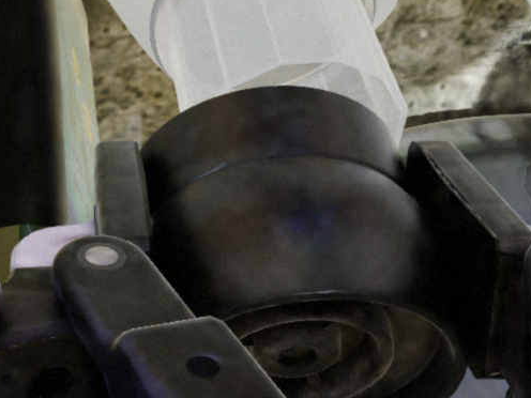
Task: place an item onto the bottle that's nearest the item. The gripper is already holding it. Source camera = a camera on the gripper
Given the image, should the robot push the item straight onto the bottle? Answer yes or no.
No. Swing the item's rear end 2° right, pivoting on its leading end. Move the item 8.2 mm right and 6.2 mm away from the camera. Then guide it straight on.
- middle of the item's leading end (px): (261, 179)
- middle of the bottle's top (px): (297, 136)
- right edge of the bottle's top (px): (407, 108)
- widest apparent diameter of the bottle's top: 219 px
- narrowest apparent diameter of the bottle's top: 143 px
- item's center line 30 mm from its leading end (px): (292, 329)
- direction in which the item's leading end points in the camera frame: [-0.02, -0.68, 0.73]
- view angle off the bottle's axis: 49°
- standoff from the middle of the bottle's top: 12.9 mm
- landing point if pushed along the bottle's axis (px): (248, 126)
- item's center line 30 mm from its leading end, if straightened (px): (300, 327)
